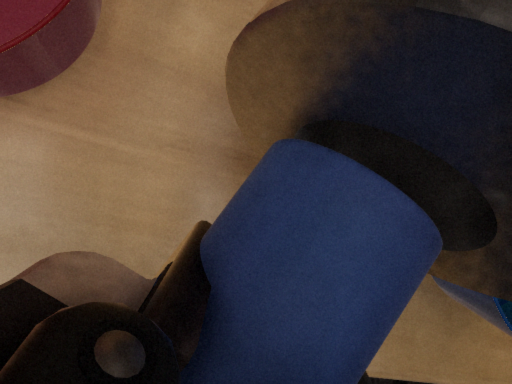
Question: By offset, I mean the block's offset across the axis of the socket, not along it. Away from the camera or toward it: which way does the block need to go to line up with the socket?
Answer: toward

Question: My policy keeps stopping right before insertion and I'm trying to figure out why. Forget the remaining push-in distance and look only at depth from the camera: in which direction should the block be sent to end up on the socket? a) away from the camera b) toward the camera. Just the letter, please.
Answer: b

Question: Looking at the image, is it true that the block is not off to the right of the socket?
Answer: Yes

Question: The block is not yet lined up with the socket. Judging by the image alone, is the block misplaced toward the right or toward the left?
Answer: Toward the left

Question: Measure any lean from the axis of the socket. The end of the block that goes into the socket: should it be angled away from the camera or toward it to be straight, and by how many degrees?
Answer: Away from the camera, 5°
